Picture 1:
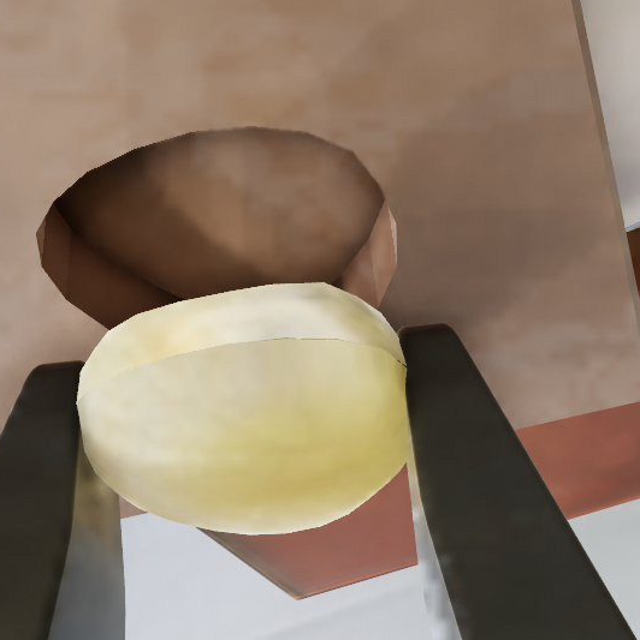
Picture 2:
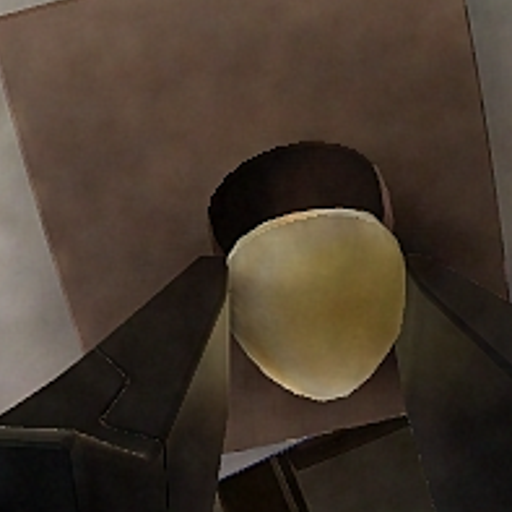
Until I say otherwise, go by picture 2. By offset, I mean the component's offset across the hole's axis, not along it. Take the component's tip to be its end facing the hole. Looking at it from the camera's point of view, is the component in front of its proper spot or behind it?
behind

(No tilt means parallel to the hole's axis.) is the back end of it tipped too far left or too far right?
left

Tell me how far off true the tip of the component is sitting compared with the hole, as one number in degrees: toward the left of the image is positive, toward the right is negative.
-3.2°

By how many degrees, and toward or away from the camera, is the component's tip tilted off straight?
11.1 degrees, toward the camera.

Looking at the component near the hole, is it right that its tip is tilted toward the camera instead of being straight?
Yes

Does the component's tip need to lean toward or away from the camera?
It needs to lean away from the camera.
